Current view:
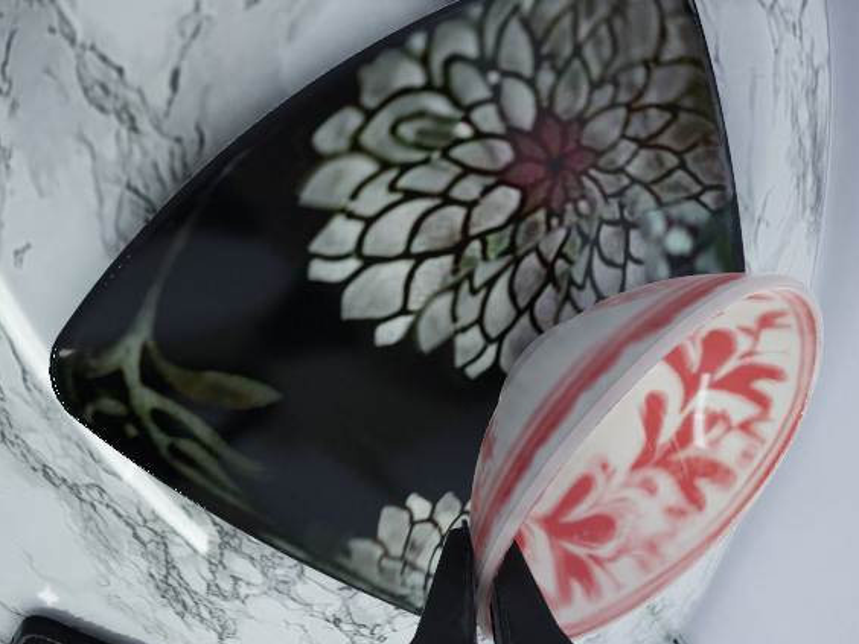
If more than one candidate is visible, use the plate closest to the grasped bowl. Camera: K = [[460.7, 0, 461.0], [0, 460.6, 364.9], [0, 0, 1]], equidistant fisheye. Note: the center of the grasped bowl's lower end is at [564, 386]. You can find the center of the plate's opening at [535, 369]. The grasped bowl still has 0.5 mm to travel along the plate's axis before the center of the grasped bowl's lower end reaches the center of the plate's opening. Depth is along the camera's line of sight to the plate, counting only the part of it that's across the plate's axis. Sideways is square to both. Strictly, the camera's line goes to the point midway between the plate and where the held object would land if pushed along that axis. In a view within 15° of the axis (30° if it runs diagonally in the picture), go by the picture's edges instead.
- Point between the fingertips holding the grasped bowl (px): [481, 544]
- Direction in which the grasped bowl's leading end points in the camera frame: [-0.42, -0.48, 0.77]
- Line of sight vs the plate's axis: 46°
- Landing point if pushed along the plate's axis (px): [563, 386]
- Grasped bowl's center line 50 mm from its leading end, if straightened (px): [670, 488]
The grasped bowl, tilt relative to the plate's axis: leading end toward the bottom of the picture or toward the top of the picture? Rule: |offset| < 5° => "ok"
ok
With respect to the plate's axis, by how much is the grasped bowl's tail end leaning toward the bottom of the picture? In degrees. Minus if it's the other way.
-1
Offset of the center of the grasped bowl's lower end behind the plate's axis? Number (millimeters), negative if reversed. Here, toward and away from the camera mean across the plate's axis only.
15.0
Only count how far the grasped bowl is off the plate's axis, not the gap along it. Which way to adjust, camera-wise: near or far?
Near.
